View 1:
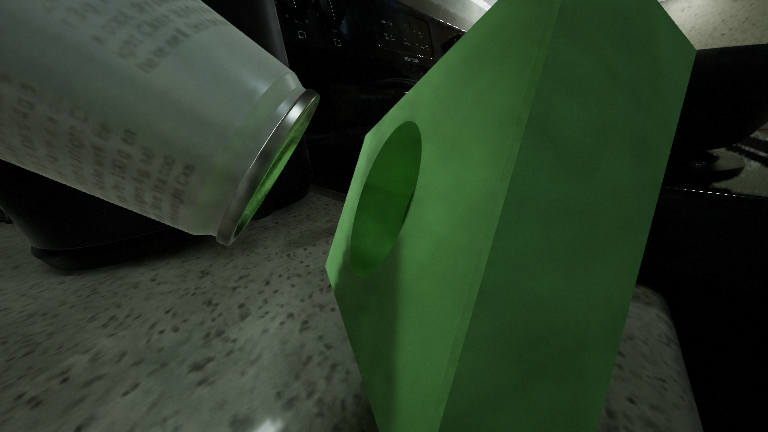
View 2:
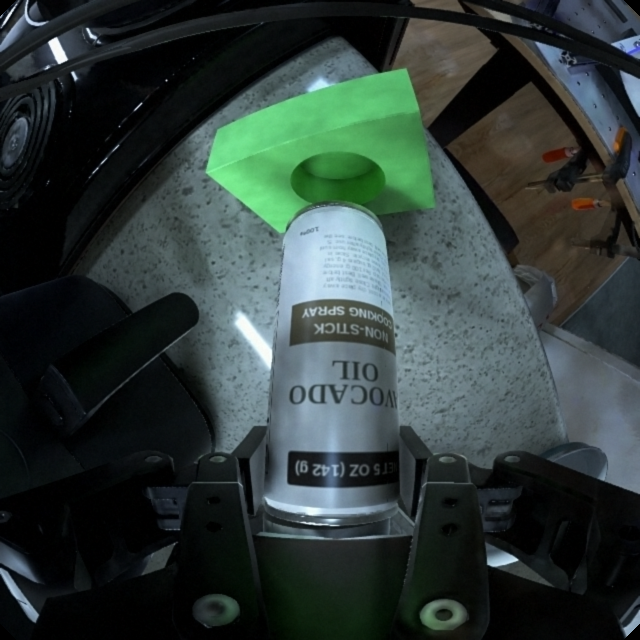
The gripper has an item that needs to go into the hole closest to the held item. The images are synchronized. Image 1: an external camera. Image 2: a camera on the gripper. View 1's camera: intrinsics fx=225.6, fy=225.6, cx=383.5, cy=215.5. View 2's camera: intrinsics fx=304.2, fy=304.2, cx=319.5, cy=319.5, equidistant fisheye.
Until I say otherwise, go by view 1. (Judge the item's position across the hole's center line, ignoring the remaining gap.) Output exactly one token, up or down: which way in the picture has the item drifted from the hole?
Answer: down
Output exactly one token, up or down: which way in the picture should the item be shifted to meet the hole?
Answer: up
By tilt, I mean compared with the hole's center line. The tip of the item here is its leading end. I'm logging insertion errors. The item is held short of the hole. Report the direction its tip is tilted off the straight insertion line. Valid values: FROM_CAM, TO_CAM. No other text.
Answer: FROM_CAM
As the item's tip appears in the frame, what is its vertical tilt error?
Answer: Tip tilted down
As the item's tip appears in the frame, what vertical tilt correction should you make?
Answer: Tip tilted up
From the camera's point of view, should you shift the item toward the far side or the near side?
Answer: The near side
